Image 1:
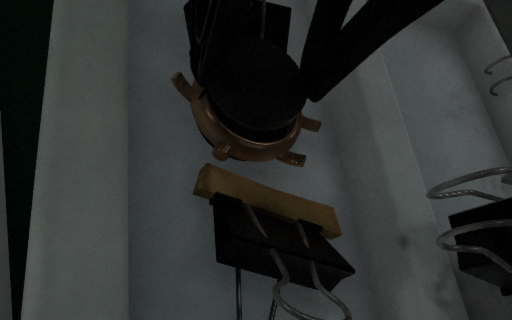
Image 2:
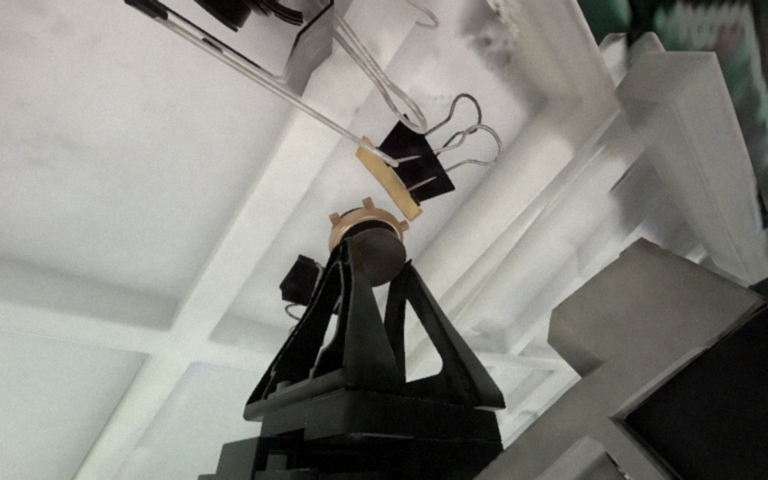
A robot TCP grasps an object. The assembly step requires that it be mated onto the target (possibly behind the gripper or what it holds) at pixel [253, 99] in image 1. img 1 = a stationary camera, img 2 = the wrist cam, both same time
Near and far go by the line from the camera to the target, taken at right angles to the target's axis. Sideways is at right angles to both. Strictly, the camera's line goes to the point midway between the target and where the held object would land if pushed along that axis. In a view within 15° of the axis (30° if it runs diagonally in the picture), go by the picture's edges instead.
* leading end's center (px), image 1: (253, 88)
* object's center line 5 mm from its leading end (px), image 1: (259, 79)
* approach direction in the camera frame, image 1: [-0.42, 0.46, 0.78]
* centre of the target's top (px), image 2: (369, 247)
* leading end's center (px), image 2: (372, 255)
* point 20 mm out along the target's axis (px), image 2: (379, 270)
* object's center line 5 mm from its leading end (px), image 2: (374, 260)
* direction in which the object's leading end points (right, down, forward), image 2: [-0.30, -0.54, 0.79]
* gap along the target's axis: 4.0 mm
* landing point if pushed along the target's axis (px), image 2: (370, 251)
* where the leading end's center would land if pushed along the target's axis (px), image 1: (248, 95)

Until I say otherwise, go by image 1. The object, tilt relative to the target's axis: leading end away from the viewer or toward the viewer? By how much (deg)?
0 degrees

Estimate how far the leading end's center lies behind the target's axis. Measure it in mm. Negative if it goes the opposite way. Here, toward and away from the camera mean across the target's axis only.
0.2
